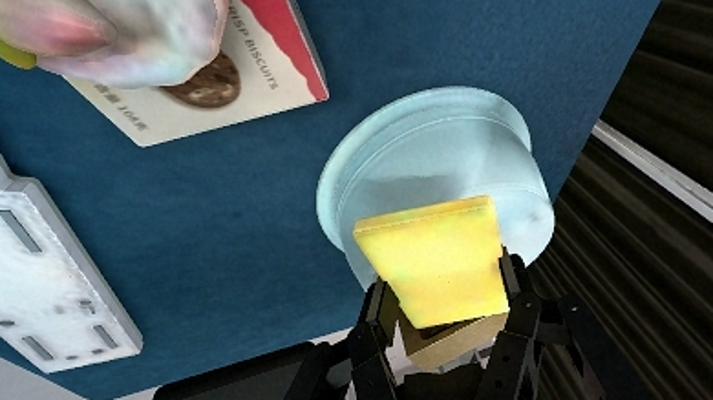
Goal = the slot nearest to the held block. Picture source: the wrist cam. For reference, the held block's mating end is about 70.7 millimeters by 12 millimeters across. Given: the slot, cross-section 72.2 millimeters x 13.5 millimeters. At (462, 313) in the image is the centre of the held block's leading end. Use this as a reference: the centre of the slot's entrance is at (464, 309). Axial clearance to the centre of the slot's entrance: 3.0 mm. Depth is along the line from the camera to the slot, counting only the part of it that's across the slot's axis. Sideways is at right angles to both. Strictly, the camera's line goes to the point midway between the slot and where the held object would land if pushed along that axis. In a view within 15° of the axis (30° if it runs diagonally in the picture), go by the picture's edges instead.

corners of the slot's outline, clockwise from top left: (416, 323), (504, 279), (513, 295), (422, 342)
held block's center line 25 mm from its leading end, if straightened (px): (455, 300)
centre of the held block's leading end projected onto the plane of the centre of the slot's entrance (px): (462, 314)
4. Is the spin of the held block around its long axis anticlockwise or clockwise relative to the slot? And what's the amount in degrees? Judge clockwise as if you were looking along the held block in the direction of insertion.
16° clockwise
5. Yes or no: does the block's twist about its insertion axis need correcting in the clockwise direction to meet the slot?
No
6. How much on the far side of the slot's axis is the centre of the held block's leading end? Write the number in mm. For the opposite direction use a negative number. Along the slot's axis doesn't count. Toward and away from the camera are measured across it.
-3
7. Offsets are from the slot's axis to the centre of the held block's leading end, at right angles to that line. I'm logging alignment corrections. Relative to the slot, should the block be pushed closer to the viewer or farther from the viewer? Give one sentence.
It should be pushed farther from the viewer.
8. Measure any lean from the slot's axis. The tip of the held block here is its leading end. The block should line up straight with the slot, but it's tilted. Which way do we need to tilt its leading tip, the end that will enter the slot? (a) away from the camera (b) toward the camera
a
